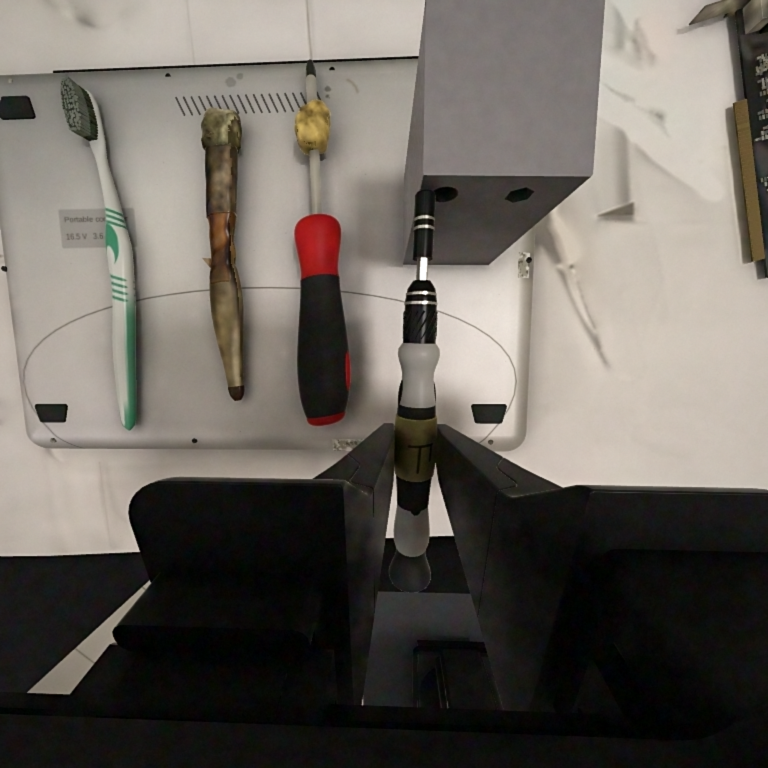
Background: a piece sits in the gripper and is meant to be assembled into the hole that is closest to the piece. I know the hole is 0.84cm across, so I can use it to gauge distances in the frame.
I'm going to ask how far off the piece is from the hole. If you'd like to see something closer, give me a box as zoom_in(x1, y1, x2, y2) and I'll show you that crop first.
zoom_in(340, 170, 500, 330)
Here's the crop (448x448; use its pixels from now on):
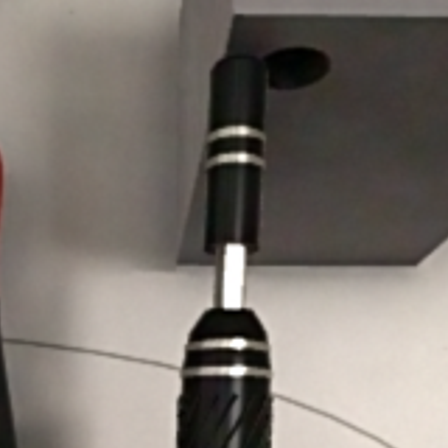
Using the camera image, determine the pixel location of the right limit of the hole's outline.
(328,66)
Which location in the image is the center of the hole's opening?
(291,69)
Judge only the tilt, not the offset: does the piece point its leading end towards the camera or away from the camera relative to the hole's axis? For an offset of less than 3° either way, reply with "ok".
towards
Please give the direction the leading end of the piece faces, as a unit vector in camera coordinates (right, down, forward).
[0.02, -0.98, -0.17]
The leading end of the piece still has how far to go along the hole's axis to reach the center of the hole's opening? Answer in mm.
1.6 mm
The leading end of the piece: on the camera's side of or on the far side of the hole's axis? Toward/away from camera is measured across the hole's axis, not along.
camera's side
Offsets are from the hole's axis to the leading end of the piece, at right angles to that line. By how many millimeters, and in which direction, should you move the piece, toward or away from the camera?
4.3 mm away from the camera
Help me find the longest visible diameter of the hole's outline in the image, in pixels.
73 px
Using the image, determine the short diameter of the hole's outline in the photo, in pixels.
39 px
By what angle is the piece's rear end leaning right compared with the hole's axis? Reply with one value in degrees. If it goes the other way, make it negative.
-2
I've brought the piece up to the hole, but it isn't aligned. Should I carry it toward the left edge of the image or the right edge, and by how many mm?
The right edge, 6.0 mm
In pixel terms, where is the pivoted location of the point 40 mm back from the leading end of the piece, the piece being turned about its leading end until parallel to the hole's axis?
(232,424)
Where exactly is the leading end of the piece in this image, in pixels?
(238,67)
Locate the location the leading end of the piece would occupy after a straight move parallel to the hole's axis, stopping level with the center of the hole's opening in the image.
(239,52)
